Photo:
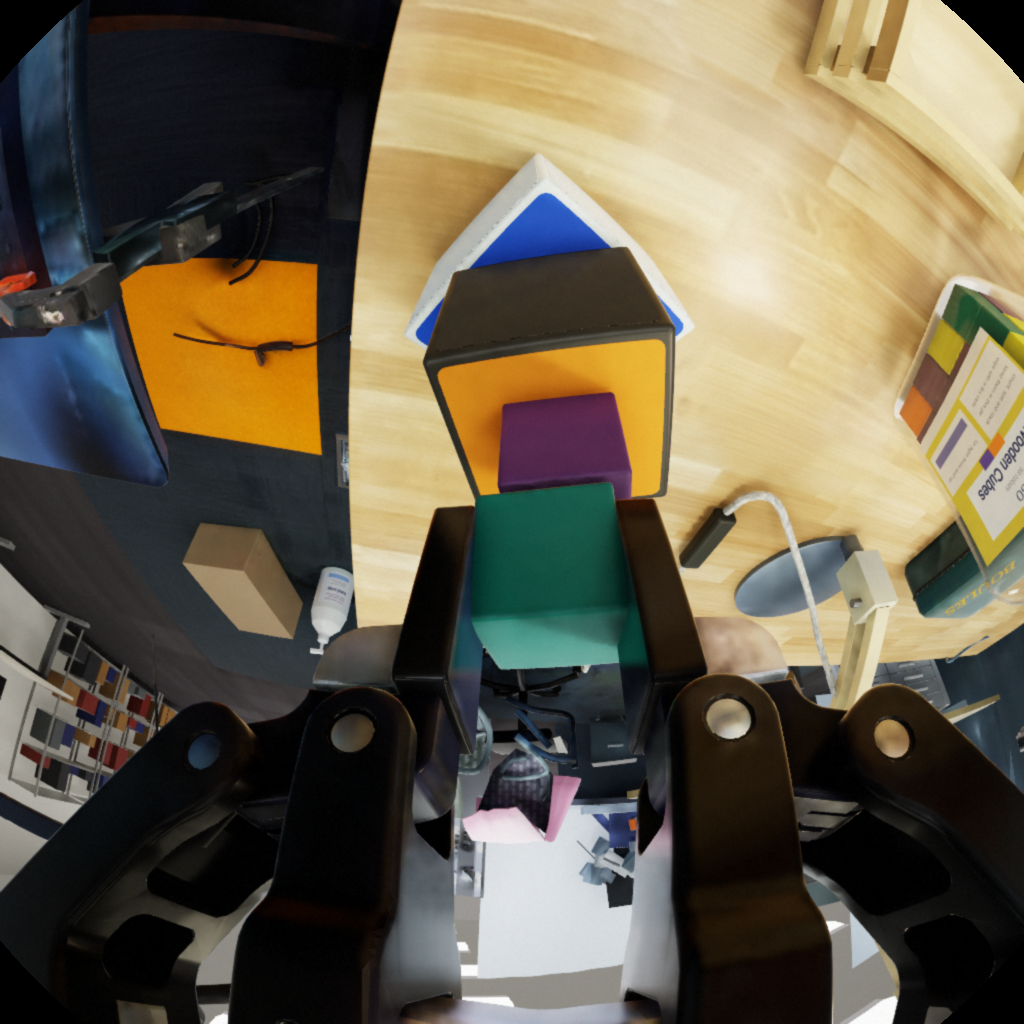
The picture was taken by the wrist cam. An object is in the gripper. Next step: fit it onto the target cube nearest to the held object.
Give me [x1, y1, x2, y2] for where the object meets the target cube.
[370, 420, 650, 700]
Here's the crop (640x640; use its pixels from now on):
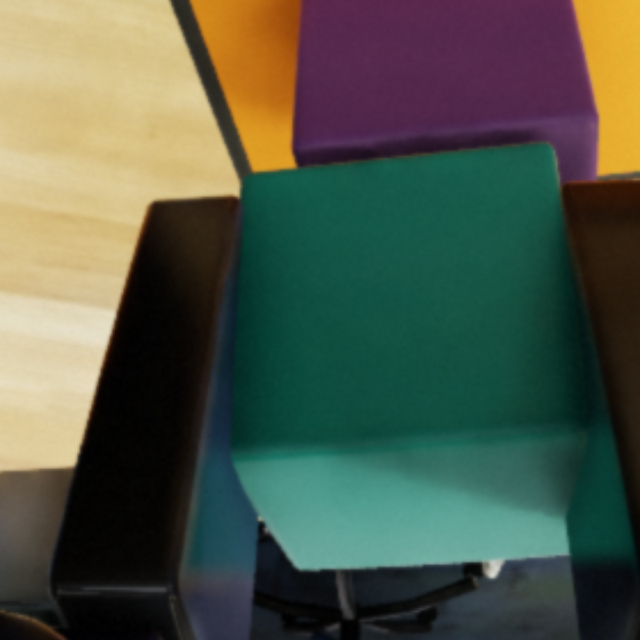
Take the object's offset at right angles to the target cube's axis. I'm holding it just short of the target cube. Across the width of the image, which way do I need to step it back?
To the right.
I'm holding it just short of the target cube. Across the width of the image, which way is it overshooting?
To the left.
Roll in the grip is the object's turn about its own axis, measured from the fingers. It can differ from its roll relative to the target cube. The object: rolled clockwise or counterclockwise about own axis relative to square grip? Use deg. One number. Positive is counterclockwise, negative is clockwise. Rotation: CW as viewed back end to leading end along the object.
+6
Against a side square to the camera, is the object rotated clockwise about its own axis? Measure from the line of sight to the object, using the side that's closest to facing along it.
no
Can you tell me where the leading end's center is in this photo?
(414, 245)
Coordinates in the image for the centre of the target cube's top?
(456, 230)
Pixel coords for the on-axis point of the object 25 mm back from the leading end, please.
(419, 512)
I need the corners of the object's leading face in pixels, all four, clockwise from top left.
(238, 168), (553, 135), (559, 308), (304, 330)
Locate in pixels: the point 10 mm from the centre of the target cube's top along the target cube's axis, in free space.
(463, 325)
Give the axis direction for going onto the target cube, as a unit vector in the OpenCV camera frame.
[0.02, -0.77, 0.63]
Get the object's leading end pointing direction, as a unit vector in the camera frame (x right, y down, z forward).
[0.03, -0.79, 0.61]
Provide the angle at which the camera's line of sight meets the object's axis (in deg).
54°
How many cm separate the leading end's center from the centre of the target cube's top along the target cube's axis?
0.13 cm
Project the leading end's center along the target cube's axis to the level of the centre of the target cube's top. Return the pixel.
(414, 233)
